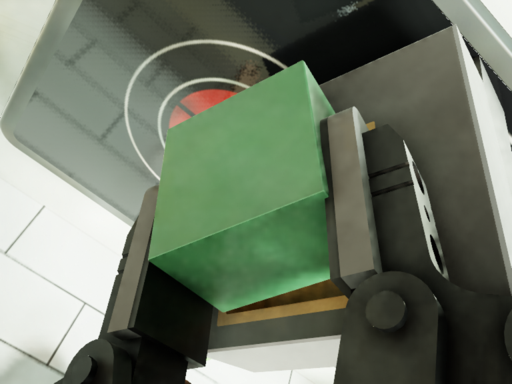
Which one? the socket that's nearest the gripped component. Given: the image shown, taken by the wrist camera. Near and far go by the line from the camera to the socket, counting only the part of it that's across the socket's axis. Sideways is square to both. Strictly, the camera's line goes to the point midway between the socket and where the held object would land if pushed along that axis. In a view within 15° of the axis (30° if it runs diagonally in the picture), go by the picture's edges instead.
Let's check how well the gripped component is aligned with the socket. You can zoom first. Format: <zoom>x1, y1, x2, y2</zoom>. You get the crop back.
<zoom>140, 70, 450, 380</zoom>
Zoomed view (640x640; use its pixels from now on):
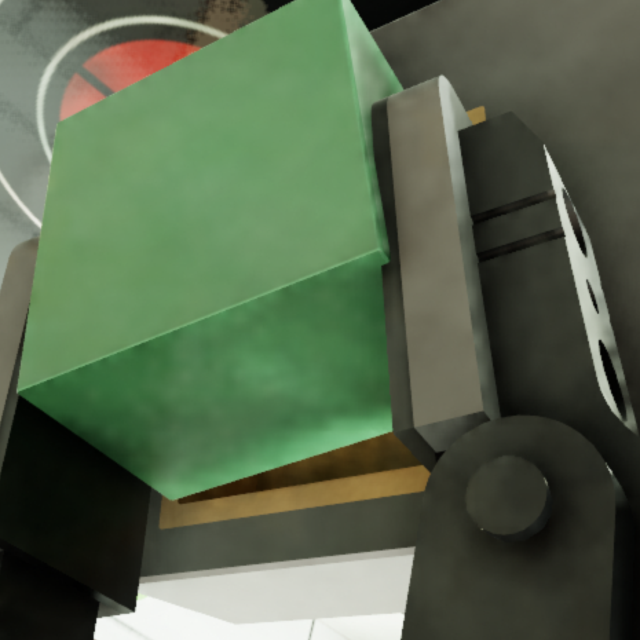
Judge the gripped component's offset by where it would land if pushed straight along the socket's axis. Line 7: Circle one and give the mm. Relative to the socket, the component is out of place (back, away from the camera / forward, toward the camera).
Forward, toward the camera, 2 mm
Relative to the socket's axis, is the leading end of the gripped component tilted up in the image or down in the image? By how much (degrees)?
Down, 8°
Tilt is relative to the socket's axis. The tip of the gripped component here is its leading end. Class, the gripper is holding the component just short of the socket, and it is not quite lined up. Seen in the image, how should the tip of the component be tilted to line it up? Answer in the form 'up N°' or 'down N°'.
up 8°
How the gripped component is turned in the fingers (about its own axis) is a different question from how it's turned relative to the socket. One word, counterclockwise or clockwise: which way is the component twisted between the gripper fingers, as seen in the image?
counterclockwise
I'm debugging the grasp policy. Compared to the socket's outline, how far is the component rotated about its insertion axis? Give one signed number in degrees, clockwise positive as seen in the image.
-10°
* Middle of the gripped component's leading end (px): (308,309)
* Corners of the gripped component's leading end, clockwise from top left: (176,245), (432,135), (495,400), (170,502)
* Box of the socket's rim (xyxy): [177, 130, 486, 504]
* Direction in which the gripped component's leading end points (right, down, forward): [0.51, 0.56, 0.65]
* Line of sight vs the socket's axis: 42°
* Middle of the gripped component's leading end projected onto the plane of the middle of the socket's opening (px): (331,327)
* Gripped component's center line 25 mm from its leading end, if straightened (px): (168,206)
